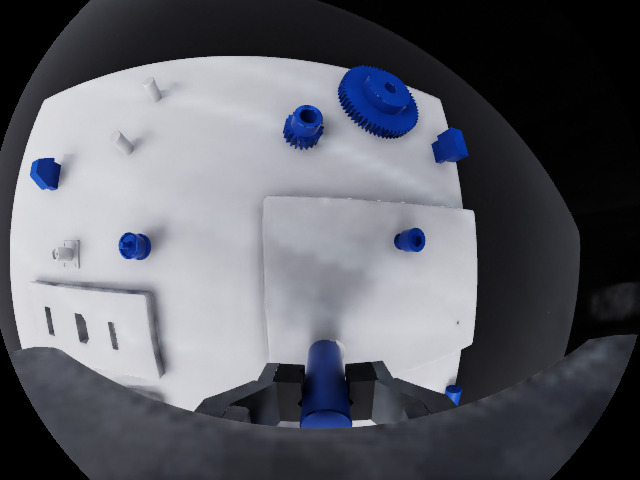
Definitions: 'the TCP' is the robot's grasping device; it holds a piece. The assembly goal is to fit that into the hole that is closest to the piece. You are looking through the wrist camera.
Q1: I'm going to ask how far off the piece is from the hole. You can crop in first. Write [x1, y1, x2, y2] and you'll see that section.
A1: [280, 300, 430, 450]
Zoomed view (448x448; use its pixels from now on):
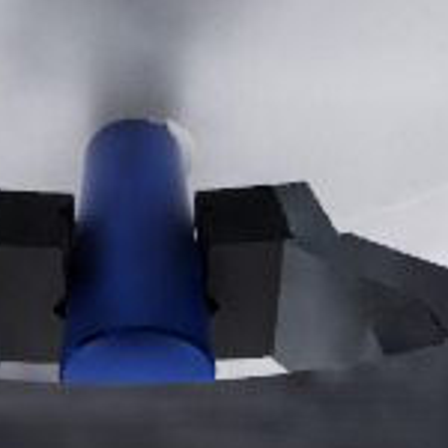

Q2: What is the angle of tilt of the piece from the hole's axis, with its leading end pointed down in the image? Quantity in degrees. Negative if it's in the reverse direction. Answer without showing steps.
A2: -5

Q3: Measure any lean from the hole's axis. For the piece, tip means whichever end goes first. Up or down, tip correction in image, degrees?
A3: Down 5°

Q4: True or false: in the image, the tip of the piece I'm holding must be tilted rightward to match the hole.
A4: False

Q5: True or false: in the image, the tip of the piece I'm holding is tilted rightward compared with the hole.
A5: True

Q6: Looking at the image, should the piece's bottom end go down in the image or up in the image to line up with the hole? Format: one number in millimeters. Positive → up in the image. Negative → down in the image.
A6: -4

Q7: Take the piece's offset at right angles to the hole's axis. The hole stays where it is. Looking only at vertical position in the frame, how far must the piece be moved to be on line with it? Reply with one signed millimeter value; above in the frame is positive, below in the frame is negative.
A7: -4 mm

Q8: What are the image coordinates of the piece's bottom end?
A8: [133, 159]

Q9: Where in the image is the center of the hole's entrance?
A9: [149, 162]

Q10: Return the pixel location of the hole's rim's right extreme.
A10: [194, 156]

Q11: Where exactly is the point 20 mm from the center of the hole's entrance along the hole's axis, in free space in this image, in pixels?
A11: [190, 212]

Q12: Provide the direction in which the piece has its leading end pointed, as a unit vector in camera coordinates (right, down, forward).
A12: [0.01, -0.02, 1.00]

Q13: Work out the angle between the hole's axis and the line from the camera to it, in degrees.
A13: 30°

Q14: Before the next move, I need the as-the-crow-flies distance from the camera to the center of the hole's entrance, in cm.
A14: 12.4 cm

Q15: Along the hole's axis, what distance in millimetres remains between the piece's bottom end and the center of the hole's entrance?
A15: 6 mm

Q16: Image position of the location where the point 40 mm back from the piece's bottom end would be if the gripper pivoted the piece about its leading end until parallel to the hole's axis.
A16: [235, 288]

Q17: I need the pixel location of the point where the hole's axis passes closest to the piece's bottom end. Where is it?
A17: [161, 177]

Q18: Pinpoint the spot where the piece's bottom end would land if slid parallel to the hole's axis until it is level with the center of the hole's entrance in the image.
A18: [122, 145]
